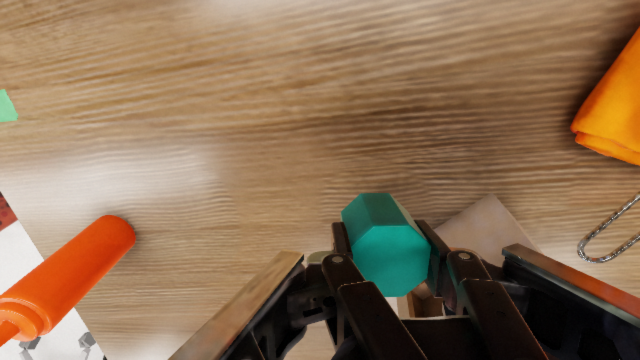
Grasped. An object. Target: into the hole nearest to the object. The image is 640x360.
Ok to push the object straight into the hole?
Not yet. Turn the object 11° clockwise, as seen from its rear end. Move the object 2 mm toward the viewer. Then slide it straight in.

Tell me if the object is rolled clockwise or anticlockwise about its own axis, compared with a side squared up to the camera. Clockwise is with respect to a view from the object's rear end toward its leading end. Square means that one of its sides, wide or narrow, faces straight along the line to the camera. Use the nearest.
clockwise
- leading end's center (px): (404, 262)
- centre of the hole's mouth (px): (445, 303)
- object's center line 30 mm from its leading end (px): (365, 226)
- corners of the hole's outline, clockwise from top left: (410, 290), (466, 258), (494, 320), (421, 354)
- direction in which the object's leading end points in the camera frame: [0.71, 0.66, 0.23]

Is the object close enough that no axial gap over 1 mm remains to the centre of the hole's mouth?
no
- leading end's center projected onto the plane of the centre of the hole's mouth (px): (443, 300)
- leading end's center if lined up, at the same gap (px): (405, 264)
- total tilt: 2°
